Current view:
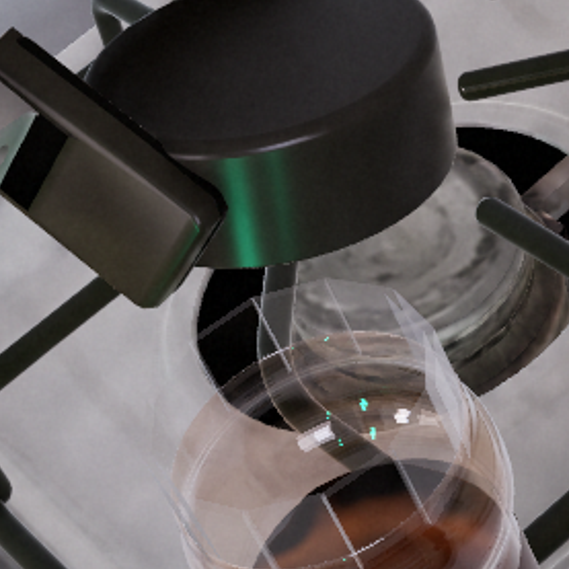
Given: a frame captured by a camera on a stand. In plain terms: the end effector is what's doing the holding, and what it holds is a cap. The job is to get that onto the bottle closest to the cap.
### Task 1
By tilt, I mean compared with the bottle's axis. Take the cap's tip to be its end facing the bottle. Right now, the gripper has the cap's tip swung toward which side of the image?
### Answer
Left

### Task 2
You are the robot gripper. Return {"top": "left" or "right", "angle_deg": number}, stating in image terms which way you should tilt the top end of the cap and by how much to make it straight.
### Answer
{"top": "left", "angle_deg": 12}

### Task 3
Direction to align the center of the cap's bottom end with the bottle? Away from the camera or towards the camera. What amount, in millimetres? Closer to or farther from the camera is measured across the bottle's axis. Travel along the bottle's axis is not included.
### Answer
22.4 mm towards

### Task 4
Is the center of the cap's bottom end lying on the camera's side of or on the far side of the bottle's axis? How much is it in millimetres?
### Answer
22.4 mm to the far side

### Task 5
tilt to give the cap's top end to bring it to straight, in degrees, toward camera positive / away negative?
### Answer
+5°

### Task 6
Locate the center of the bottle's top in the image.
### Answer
(285, 393)

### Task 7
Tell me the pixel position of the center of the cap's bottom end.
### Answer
(280, 169)

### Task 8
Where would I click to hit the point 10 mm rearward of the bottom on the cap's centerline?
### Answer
(266, 108)

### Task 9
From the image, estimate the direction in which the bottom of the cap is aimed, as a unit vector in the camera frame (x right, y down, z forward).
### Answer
[0.22, 0.81, 0.54]

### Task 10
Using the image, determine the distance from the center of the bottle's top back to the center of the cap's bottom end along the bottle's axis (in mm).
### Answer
17.9

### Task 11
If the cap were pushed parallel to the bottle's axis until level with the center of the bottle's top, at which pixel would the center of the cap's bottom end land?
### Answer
(323, 258)

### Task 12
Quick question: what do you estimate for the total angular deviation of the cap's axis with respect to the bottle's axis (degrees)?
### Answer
13
